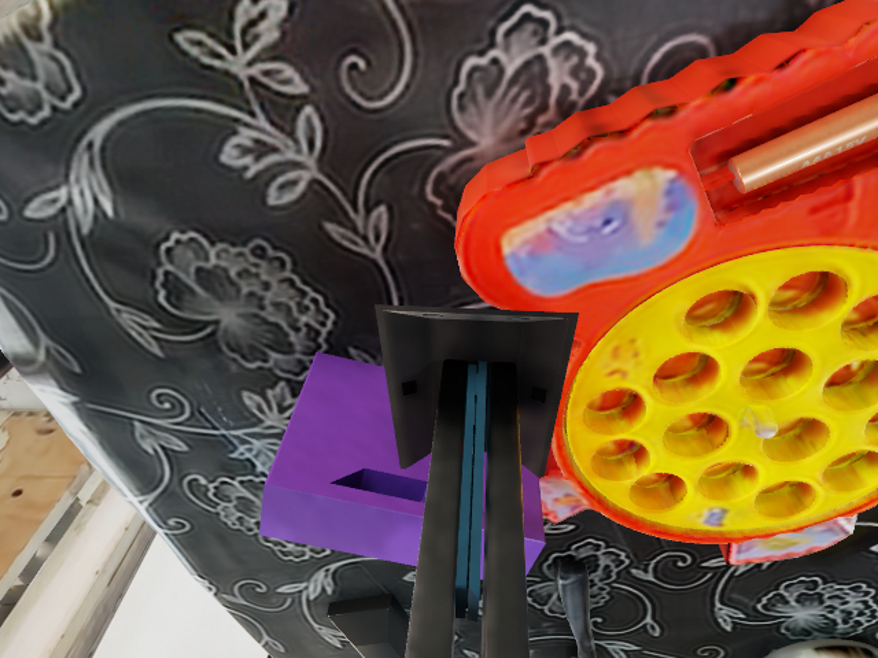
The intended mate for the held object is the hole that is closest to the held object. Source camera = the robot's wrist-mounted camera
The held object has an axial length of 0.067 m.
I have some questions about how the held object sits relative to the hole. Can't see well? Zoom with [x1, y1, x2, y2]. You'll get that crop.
[210, 140, 690, 620]
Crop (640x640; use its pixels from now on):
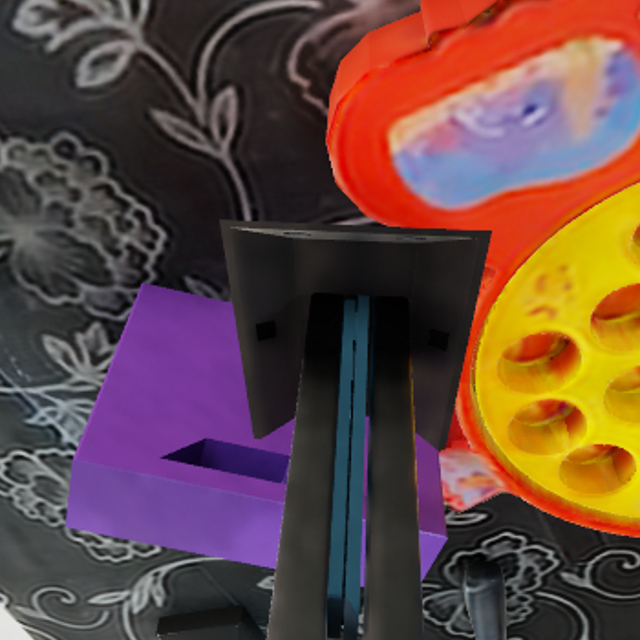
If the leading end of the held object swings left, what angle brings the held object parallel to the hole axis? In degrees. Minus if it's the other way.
+12
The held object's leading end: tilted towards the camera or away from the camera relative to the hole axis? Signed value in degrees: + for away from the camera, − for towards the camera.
+15
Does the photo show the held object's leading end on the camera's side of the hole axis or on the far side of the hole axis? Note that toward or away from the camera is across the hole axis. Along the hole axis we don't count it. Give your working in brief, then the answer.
Leading end at (349, 427), hole at (246, 461)
Gap along the axis ≈ 27.8 mm
Pushed straight in, it lands at (318, 504)
Its miss has a component of 14.9 px towards the camera
Scale that way ≈ 3.36 px/mm
Offset = 14.9 / 3.36 = 4.4 mm
Final answer: camera's side
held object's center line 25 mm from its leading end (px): (351, 362)
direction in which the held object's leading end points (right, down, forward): [0.03, 0.68, 0.73]
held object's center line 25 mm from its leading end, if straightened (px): (383, 345)
